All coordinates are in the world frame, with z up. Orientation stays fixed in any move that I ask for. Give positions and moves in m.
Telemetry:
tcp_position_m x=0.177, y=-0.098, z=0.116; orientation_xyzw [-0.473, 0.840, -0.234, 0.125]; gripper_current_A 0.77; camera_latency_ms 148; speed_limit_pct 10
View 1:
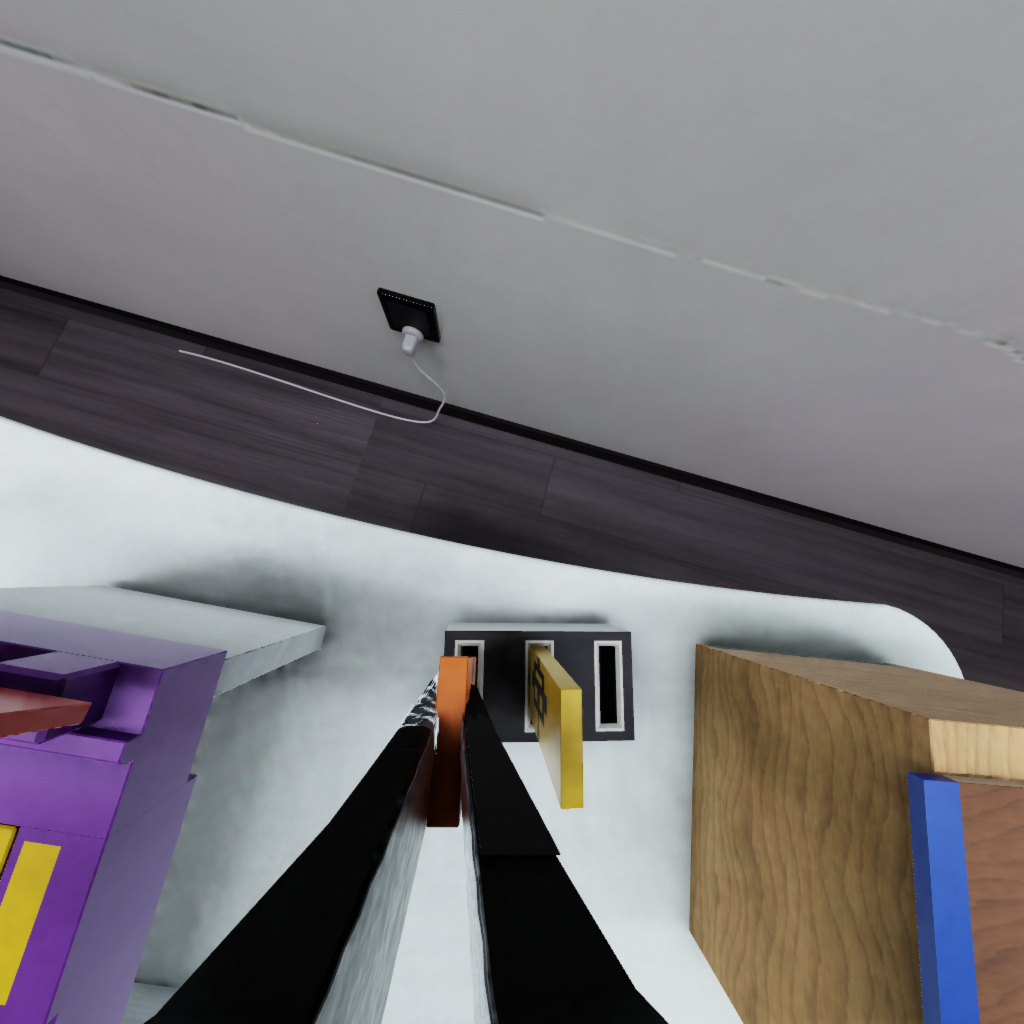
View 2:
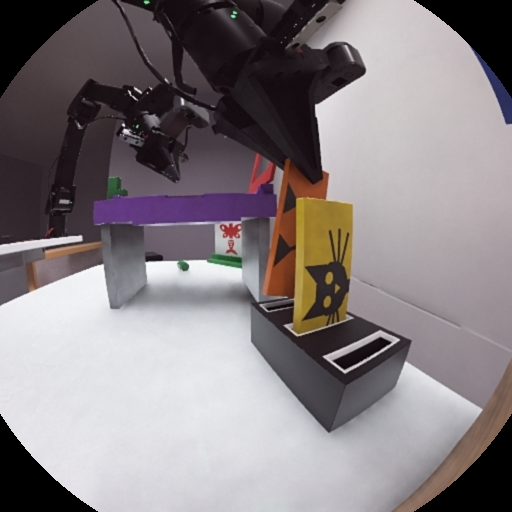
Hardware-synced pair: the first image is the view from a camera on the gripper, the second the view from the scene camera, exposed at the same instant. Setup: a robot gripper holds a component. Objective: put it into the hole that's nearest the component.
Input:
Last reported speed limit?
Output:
10%
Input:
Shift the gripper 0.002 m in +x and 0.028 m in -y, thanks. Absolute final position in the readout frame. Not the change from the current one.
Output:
x=0.179, y=-0.126, z=0.116
